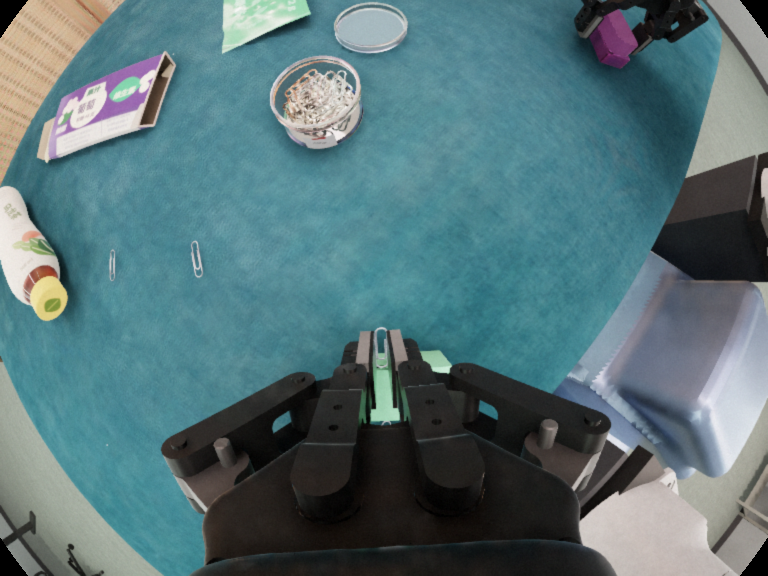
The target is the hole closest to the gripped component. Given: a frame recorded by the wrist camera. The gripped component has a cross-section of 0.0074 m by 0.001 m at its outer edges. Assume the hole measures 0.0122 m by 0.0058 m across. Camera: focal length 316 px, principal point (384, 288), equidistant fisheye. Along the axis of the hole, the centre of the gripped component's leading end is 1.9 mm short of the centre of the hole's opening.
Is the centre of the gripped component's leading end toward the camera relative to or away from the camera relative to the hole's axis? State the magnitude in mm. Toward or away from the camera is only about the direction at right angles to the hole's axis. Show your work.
Leading end at (382, 367), hole at (385, 366)
Gap along the axis ≈ 1.9 mm
Pushed straight in, it lands at (382, 370)
Its miss has a component of 4.2 px toward the camera
Scale that way ≈ 0.49 px/mm
Offset = 4.2 / 0.49 = 8.6 mm
Answer: toward, 8.6 mm
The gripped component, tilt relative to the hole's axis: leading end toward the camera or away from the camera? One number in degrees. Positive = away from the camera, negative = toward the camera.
+32
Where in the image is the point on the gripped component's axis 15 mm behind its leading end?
(381, 347)
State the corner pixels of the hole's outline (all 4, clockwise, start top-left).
(374, 365), (396, 364), (396, 367), (374, 368)
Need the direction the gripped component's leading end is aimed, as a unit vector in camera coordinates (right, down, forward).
[0.04, 0.84, 0.54]
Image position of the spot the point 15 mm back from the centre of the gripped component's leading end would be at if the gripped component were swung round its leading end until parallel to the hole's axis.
(381, 340)
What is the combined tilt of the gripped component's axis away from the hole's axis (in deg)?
32°
